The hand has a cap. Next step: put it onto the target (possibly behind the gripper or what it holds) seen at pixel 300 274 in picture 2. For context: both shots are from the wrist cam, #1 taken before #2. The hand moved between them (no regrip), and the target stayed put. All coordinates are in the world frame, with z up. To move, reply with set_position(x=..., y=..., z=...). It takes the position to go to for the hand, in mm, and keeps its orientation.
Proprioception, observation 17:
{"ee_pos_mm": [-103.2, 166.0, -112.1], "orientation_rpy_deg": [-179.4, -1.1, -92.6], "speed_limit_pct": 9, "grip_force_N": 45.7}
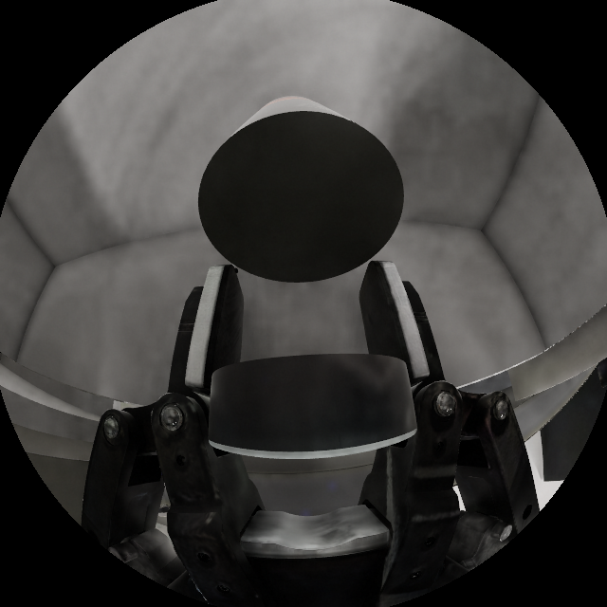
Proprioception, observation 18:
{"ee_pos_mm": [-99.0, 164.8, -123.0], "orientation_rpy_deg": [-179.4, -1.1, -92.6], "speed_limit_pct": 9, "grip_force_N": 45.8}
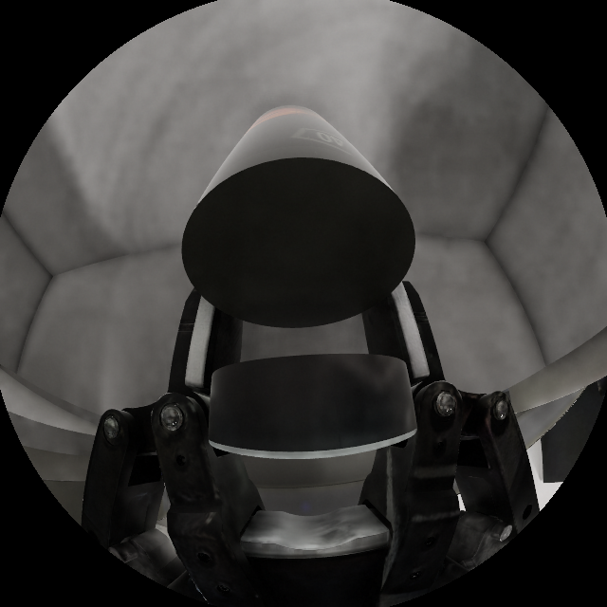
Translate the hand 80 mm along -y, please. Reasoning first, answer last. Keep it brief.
Now at [-99.0, 164.8, -123.0]
Move by [0.0, -80.0, 0.0]
x: -99.0 + 0.0 = -99.0
y: 164.8 - 80.0 = 84.8
z: -123.0 + 0.0 = -123.0
Answer: set_position(x=-99.0, y=84.8, z=-123.0)
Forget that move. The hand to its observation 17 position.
set_position(x=-103.2, y=166.0, z=-112.1)
